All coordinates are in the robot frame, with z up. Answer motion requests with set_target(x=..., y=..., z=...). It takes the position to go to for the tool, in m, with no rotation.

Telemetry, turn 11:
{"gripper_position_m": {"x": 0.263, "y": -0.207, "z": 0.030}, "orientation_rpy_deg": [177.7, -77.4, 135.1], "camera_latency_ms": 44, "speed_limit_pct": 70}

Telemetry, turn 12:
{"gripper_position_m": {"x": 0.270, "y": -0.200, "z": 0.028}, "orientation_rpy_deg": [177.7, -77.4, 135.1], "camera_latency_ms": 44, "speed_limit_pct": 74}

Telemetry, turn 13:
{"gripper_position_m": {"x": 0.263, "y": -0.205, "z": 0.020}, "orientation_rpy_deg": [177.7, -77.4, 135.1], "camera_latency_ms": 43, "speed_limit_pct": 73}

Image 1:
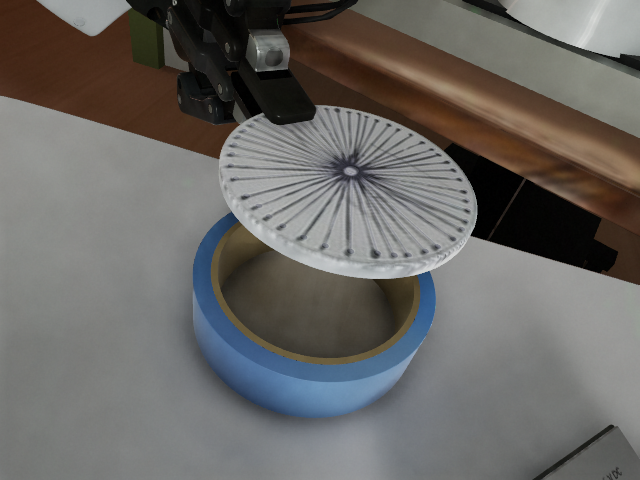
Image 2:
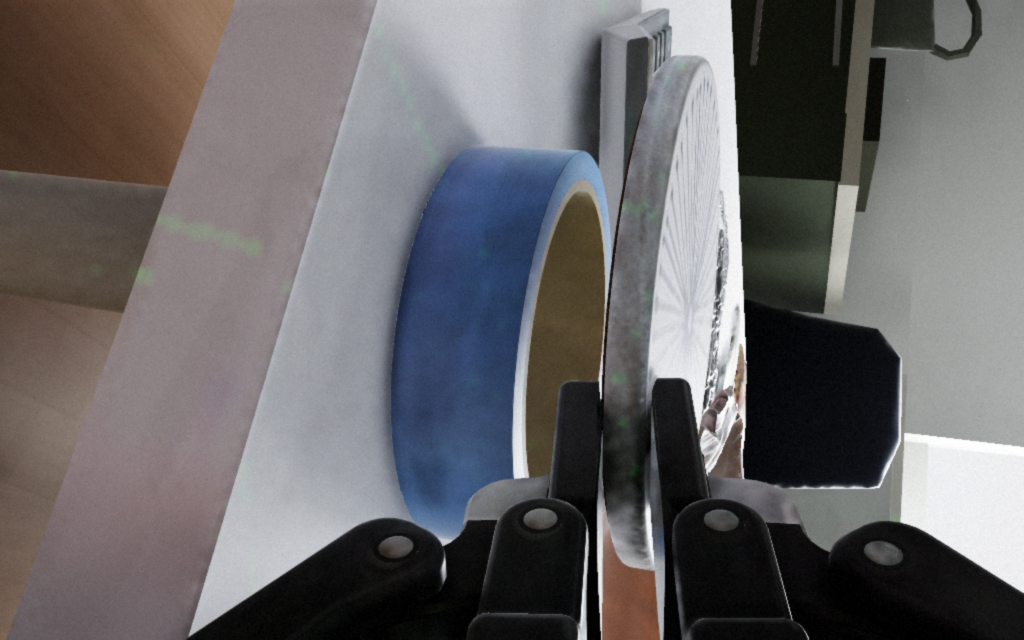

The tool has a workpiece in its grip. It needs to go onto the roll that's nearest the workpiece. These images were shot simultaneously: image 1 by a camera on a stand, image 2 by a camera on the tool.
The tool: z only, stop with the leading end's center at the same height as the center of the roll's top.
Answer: set_target(x=0.263, y=-0.205, z=-0.003)

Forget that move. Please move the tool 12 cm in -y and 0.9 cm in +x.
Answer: set_target(x=0.272, y=-0.325, z=0.020)

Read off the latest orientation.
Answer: [177.7, -77.4, 135.1]
